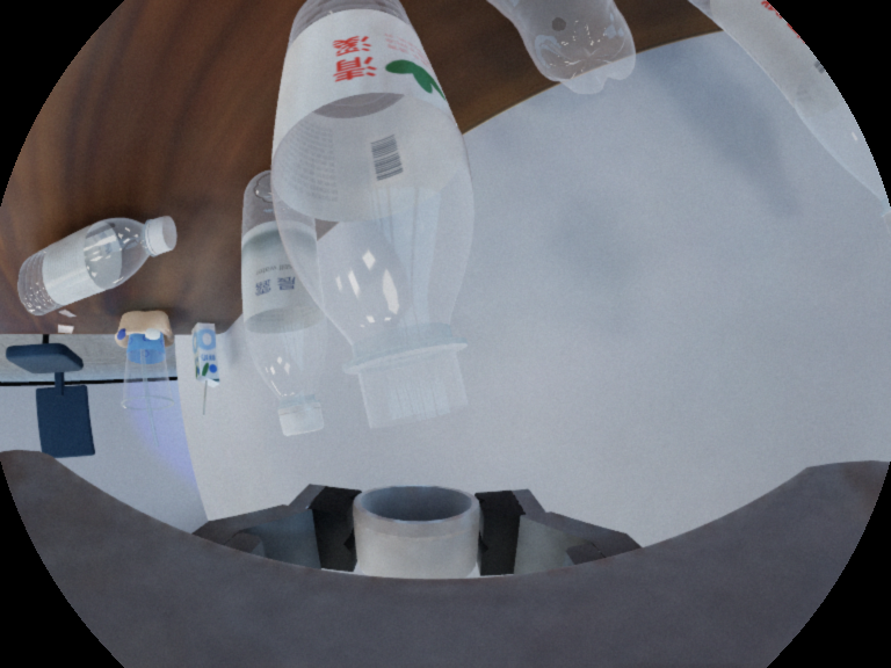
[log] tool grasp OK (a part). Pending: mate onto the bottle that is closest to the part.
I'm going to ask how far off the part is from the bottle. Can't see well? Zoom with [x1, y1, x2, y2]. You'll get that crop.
[150, 280, 520, 650]
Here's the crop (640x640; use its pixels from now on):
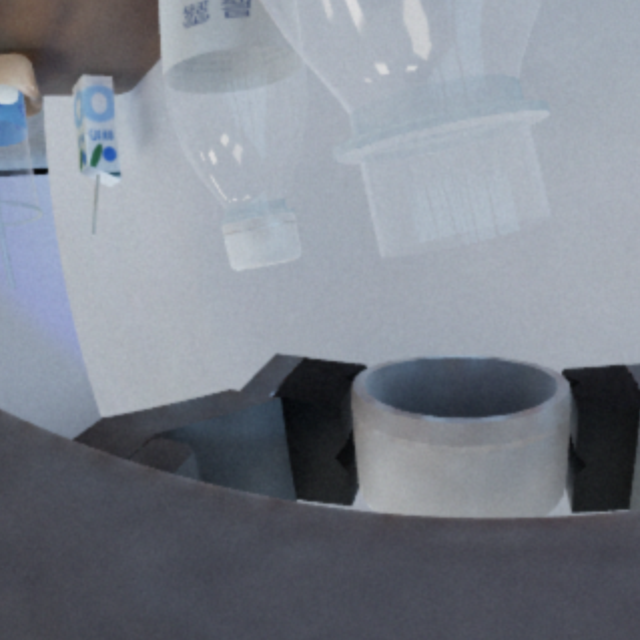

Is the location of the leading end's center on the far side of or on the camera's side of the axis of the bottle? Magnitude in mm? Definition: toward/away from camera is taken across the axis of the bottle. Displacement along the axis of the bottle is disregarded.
Hard to tell from this view: probably between 14.0 mm to the camera's side and 2.0 mm to the camera's side. A closer look or another angle would help.

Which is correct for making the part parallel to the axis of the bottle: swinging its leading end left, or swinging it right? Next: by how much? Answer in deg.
14° left
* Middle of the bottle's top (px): x=444, y=142
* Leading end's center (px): x=461, y=383
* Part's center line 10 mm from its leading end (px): x=461, y=444
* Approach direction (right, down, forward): [-0.24, -0.96, 0.16]
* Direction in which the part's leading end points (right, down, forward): [0.01, -0.98, 0.20]
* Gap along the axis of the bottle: 34.8 mm
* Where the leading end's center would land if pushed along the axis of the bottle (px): x=402, y=148
